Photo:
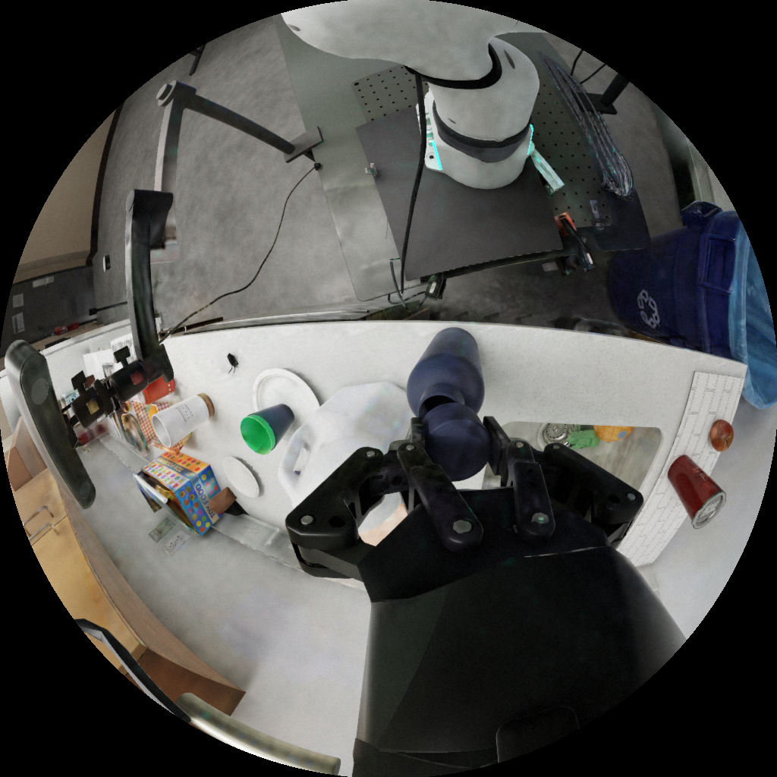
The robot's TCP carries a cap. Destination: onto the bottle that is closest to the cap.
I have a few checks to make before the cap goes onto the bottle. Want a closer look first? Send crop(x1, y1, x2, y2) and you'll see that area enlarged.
crop(400, 350, 510, 460)
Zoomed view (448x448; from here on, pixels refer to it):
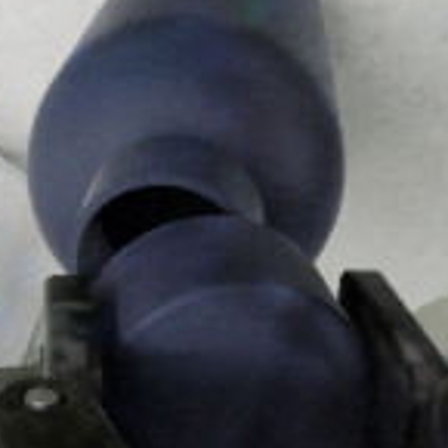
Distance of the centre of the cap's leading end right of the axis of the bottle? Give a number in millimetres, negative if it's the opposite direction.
10
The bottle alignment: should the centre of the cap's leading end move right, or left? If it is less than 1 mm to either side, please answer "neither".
Left
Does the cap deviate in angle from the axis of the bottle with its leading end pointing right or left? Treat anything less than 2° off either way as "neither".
Left
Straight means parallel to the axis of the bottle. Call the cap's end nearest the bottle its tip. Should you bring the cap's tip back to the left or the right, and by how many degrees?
The right, 12.2°
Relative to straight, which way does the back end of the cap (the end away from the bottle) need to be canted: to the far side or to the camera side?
Far side
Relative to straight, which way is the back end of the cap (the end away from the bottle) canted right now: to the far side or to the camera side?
Camera side
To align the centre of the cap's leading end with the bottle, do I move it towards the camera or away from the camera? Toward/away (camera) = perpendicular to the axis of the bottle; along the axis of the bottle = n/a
Away
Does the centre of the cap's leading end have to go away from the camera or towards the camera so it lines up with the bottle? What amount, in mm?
Away, 2 mm
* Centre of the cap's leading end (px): (205, 335)
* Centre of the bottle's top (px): (162, 266)
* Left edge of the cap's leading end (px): (77, 322)
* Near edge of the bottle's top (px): (178, 175)
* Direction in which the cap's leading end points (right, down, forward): [0.06, -0.29, 0.96]
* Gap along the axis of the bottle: 25 mm
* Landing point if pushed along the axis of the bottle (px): (215, 267)
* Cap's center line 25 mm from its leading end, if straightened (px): (191, 422)
